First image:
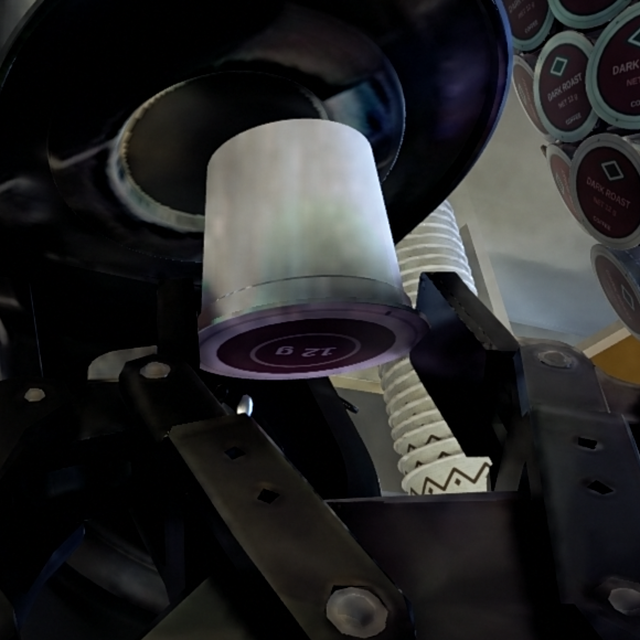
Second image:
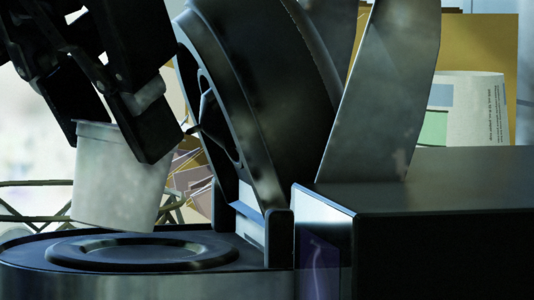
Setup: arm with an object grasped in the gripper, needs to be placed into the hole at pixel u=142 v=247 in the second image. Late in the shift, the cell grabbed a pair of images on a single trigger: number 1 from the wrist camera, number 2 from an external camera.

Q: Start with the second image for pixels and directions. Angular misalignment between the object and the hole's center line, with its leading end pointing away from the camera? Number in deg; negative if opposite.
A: -5
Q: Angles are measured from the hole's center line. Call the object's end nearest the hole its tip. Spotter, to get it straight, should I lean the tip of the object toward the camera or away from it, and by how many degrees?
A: Away from the camera, 5°
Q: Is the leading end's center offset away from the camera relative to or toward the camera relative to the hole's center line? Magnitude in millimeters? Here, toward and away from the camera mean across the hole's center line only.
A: away, 6.2 mm
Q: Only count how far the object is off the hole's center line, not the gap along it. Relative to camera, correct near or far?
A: Near
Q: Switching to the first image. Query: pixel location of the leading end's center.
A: (288, 163)
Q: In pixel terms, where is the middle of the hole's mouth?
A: (225, 162)
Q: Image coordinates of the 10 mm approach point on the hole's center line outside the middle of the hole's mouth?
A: (229, 195)
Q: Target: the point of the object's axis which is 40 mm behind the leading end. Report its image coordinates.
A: (303, 329)
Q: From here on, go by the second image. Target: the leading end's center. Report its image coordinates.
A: (111, 226)
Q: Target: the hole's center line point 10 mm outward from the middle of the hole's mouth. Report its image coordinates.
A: (142, 225)
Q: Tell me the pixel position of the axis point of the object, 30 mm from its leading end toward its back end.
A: (123, 159)
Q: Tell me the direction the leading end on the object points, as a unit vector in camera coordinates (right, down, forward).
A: [-0.18, 0.98, 0.01]
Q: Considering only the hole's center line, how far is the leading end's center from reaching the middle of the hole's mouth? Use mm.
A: 8.3 mm
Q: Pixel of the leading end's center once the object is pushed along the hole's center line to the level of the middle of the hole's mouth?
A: (111, 245)
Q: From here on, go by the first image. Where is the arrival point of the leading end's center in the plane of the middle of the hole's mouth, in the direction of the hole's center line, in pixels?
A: (283, 136)
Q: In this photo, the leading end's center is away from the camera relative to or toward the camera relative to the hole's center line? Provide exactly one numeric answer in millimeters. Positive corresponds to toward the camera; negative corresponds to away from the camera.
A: 5.2
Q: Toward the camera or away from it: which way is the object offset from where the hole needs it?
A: Toward
